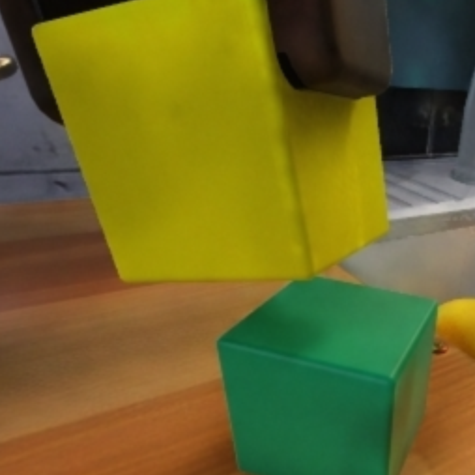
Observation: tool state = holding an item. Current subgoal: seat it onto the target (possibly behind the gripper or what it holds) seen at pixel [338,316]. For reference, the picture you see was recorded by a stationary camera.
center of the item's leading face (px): (270, 256)
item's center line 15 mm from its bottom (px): (247, 148)
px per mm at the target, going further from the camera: 2.8
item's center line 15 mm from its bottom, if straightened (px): (261, 150)
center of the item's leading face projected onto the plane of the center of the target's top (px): (276, 320)
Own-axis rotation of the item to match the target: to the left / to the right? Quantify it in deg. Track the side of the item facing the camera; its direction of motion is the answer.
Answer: 0°
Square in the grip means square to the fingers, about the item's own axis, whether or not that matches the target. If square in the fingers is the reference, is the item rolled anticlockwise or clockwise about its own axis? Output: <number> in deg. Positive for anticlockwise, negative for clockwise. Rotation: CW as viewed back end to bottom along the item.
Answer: -1
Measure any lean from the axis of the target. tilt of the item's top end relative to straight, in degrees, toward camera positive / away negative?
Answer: -10°
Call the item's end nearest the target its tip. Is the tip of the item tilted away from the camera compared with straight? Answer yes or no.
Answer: no
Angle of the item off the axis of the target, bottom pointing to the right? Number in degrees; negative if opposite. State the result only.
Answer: +8
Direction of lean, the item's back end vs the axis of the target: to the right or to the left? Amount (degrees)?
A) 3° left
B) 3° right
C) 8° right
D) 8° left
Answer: D
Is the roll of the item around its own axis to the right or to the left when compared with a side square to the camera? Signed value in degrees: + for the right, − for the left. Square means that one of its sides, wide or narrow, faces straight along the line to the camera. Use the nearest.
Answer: -34
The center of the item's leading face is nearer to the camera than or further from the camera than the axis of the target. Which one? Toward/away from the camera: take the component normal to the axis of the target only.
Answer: nearer
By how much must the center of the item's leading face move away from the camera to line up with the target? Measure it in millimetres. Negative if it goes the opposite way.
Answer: +1.0
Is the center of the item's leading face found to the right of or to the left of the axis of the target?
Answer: left
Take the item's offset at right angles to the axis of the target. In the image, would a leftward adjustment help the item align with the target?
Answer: No
